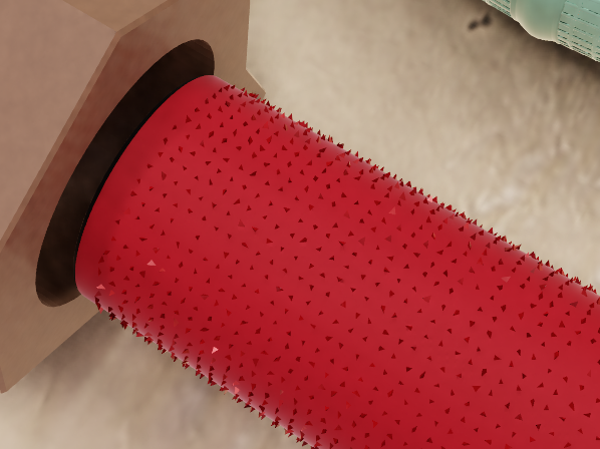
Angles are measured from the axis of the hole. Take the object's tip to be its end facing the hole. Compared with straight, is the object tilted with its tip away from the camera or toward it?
It's tilted with its tip away from the camera.

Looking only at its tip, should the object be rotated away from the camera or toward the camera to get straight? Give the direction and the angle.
Toward the camera, 3°

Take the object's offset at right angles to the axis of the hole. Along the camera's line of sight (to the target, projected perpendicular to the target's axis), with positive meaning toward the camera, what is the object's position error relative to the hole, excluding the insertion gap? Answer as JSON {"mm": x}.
{"mm": -3.0}

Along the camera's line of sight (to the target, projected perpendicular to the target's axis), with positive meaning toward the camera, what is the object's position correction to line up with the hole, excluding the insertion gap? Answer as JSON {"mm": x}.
{"mm": 3.0}

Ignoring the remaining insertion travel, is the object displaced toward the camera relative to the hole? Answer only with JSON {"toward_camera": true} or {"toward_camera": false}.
{"toward_camera": false}
